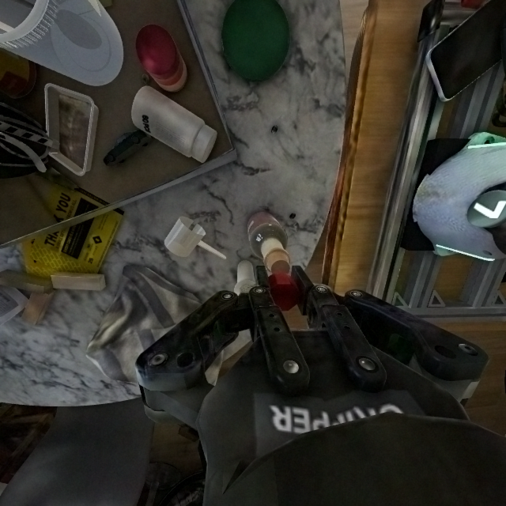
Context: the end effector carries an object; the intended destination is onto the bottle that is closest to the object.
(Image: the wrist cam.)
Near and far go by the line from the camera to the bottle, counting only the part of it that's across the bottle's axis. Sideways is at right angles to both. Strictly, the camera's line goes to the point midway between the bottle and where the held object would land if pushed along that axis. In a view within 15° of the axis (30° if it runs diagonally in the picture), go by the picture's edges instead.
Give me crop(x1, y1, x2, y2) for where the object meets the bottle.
crop(240, 230, 340, 330)
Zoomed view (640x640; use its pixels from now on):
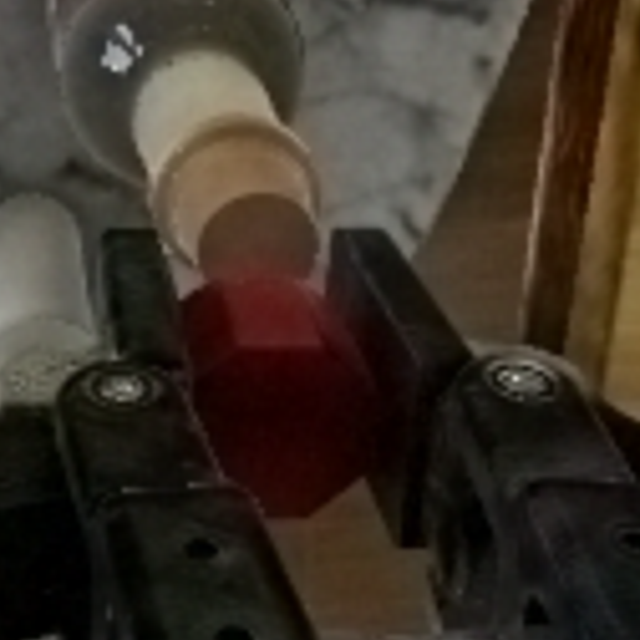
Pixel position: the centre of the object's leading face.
[249, 360]
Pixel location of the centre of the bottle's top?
[257, 250]
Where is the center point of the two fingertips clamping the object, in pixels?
[234, 297]
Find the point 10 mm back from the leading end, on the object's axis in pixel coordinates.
[264, 410]
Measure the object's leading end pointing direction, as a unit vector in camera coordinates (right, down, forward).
[-0.06, -0.42, 0.91]
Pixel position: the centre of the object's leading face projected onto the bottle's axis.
[310, 369]
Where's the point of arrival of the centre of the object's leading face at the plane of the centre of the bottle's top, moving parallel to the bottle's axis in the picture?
[206, 242]
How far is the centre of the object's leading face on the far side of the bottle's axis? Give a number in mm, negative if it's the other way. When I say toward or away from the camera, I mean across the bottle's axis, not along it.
-4.1
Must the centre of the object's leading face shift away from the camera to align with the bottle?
Yes
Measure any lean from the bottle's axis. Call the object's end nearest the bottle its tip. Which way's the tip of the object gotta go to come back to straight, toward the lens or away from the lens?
Away
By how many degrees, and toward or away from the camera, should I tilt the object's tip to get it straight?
5 degrees, away from the camera.
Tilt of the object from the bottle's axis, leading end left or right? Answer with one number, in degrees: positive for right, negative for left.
2
